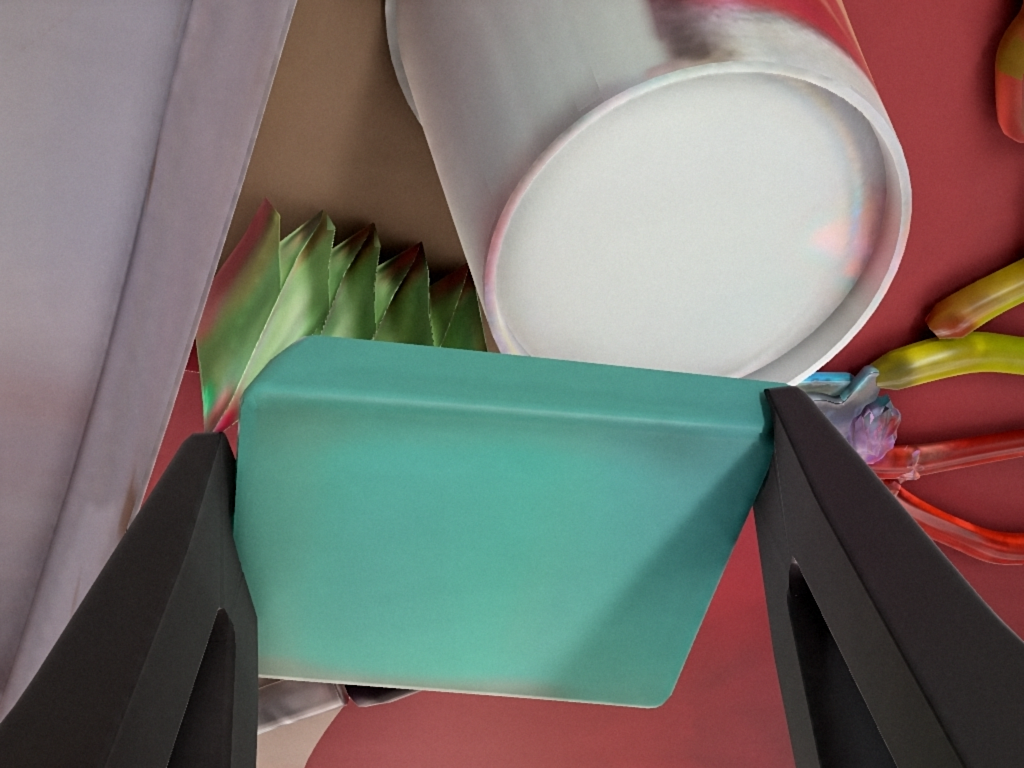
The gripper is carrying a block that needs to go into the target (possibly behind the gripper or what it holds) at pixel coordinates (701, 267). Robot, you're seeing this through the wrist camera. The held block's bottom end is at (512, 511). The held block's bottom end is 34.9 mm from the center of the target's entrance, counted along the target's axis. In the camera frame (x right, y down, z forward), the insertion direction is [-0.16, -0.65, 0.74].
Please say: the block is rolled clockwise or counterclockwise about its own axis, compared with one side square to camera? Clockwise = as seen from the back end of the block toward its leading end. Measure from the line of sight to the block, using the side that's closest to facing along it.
Clockwise
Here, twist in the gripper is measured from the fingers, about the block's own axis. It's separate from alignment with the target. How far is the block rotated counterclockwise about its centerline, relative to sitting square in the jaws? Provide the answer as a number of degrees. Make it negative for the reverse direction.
-13.3
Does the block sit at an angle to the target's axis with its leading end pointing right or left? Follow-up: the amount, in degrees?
Right, 5.9°
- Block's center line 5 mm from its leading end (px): (514, 550)
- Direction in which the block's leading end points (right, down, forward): [-0.05, -0.66, 0.75]
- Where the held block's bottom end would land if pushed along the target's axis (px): (465, 296)
